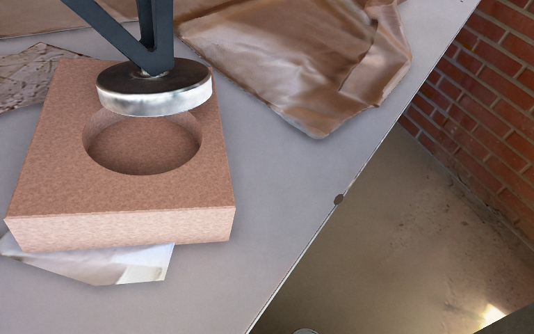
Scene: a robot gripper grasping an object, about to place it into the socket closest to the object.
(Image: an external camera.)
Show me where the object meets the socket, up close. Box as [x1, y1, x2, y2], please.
[70, 0, 290, 220]
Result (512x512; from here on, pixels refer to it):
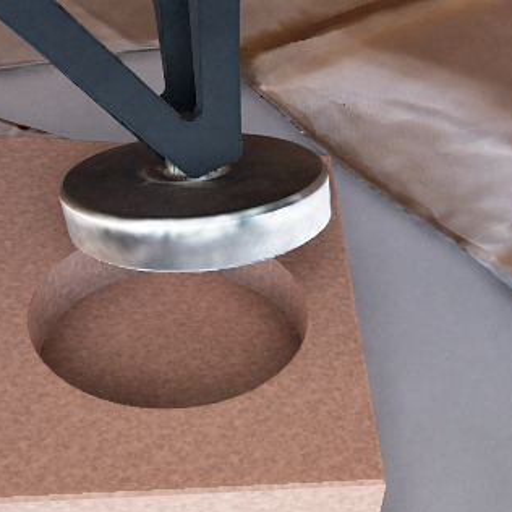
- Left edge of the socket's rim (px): (27, 312)
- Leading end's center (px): (205, 219)
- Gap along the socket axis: 11.5 mm
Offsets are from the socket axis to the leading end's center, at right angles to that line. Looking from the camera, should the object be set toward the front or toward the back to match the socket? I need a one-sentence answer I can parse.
It should be set toward the front.
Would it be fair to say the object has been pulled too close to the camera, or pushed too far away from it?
pushed
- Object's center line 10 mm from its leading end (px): (199, 184)
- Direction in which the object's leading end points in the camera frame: [-0.02, 0.83, 0.56]
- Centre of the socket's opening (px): (174, 309)
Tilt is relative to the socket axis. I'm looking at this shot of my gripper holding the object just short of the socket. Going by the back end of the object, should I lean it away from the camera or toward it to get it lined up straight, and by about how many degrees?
Toward the camera, 15°
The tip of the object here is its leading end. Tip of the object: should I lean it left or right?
Left.
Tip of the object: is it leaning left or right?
Right.
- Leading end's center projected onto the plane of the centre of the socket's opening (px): (206, 252)
